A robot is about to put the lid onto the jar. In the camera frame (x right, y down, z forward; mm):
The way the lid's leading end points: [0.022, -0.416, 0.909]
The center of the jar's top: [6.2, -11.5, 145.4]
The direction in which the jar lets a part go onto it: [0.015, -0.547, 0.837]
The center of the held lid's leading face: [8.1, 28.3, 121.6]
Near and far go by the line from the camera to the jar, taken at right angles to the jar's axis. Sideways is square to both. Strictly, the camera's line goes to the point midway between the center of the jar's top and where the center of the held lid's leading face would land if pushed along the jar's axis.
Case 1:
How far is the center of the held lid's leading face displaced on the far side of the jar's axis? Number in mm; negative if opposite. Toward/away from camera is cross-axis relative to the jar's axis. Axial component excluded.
20
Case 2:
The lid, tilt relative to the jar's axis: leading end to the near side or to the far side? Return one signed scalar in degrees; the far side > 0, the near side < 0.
9
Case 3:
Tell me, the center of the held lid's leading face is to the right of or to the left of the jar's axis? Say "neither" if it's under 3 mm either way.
neither
